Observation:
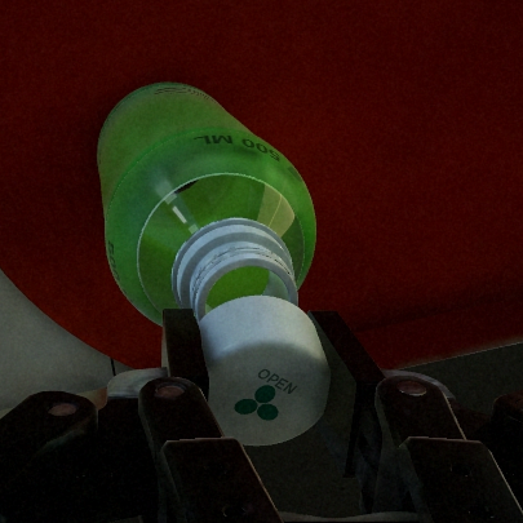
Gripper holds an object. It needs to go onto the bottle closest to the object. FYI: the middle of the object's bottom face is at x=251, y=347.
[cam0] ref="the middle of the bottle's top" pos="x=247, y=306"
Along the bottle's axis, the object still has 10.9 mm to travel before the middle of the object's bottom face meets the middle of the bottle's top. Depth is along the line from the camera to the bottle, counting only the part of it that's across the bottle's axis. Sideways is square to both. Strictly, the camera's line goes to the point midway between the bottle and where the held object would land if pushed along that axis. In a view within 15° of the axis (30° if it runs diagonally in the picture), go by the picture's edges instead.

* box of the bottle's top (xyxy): [197, 258, 298, 352]
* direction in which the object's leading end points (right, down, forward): [-0.01, -0.53, 0.85]
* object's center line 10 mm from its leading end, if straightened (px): x=261, y=367
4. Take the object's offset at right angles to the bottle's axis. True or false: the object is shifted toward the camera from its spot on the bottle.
False
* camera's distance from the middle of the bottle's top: 17.9 cm
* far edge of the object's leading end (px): x=275, y=392
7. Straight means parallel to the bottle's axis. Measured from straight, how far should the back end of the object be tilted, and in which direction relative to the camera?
7.9°, toward the camera
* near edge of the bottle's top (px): x=226, y=263
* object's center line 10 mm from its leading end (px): x=258, y=375
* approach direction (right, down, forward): [-0.07, -0.37, 0.93]
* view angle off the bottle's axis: 25.7°
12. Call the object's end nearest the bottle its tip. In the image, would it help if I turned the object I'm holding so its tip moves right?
No
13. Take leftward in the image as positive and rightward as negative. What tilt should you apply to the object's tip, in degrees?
7.8°
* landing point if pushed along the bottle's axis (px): x=242, y=328
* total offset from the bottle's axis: 0.0057 m
